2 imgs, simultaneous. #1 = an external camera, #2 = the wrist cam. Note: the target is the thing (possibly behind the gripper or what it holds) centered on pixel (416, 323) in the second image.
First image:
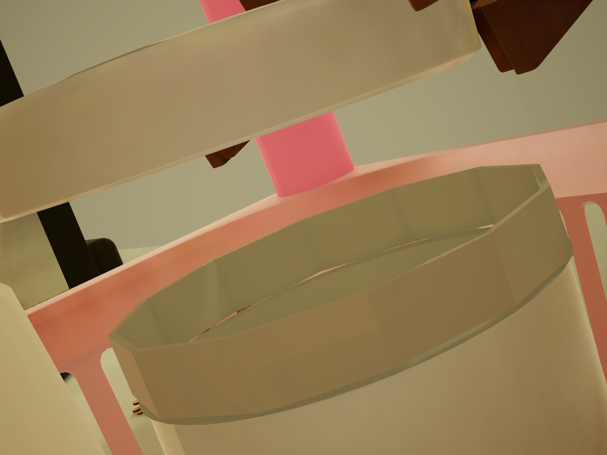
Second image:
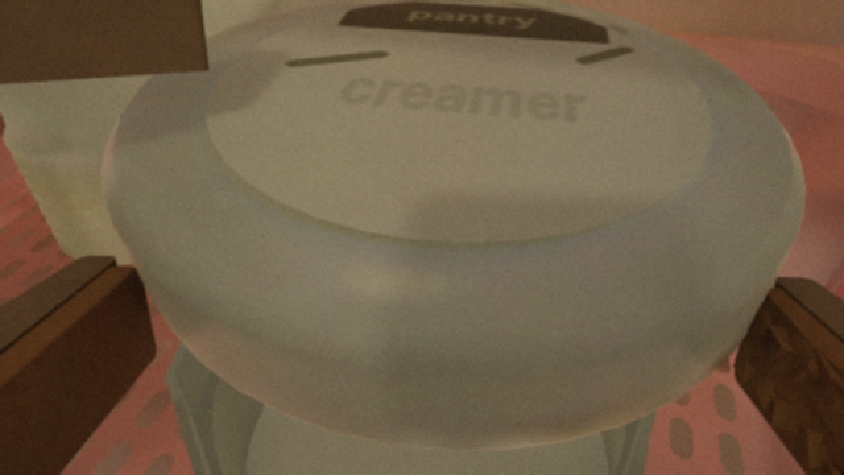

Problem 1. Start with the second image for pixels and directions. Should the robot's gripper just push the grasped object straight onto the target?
No. Swing the grasped object's back end 3.1° to the far side, pivoting on its leading end. Shift the grasped object 5.2 mm left and 6.4 mm to the near side. Then push it straight on.
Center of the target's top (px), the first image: (326, 248)
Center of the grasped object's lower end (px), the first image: (233, 141)
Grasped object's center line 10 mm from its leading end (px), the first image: (213, 85)
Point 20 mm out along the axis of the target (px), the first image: (285, 142)
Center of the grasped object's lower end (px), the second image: (448, 188)
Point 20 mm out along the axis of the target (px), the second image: (414, 231)
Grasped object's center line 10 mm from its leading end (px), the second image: (450, 131)
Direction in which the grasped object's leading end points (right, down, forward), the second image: [0.00, 0.75, 0.66]
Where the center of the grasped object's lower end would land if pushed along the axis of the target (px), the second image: (446, 297)
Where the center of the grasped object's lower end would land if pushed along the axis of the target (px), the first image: (282, 266)
